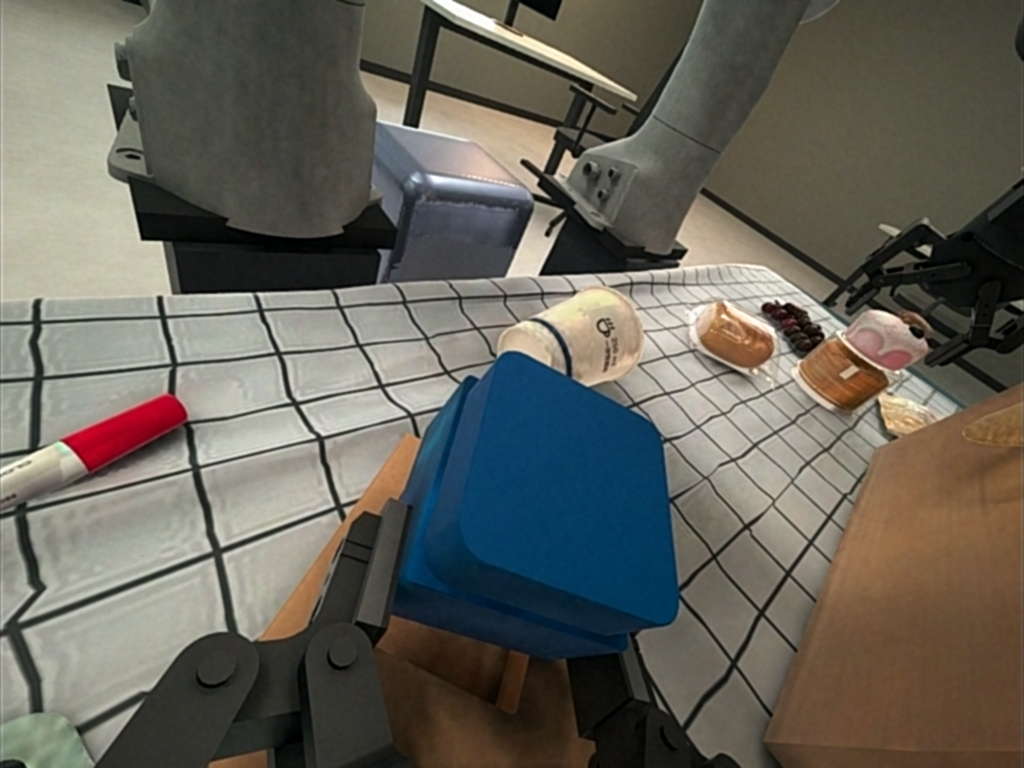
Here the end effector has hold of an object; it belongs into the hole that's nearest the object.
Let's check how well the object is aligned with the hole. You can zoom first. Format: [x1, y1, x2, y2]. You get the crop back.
[210, 228, 750, 768]
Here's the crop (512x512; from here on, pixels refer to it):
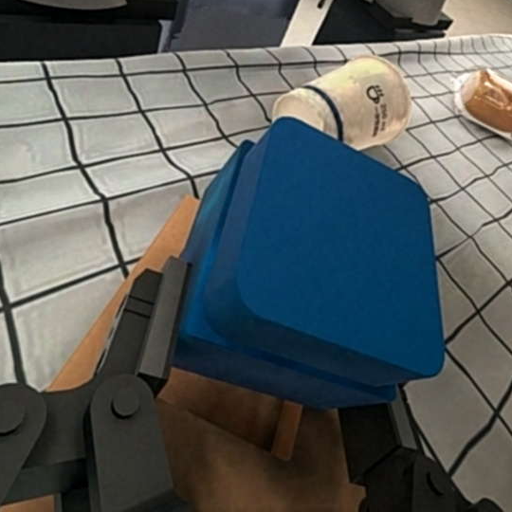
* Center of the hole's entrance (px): (237, 323)
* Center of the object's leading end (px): (259, 289)
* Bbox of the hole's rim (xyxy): [106, 223, 329, 463]
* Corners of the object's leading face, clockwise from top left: (205, 186), (336, 243), (323, 411), (144, 359)
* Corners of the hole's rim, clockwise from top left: (199, 223), (329, 290), (289, 463), (106, 371)
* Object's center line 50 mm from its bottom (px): (339, 240)
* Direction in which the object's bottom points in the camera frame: [-0.49, 0.52, 0.70]
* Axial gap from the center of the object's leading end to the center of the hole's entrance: 16 mm
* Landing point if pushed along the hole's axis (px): (246, 307)
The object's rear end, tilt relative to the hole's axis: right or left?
Right
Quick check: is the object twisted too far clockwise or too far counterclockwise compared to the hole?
counterclockwise
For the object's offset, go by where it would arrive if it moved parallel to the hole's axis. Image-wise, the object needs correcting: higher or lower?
Lower
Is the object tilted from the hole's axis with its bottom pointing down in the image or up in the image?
Up
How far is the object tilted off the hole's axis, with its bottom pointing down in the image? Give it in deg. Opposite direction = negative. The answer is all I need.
-9
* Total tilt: 12°
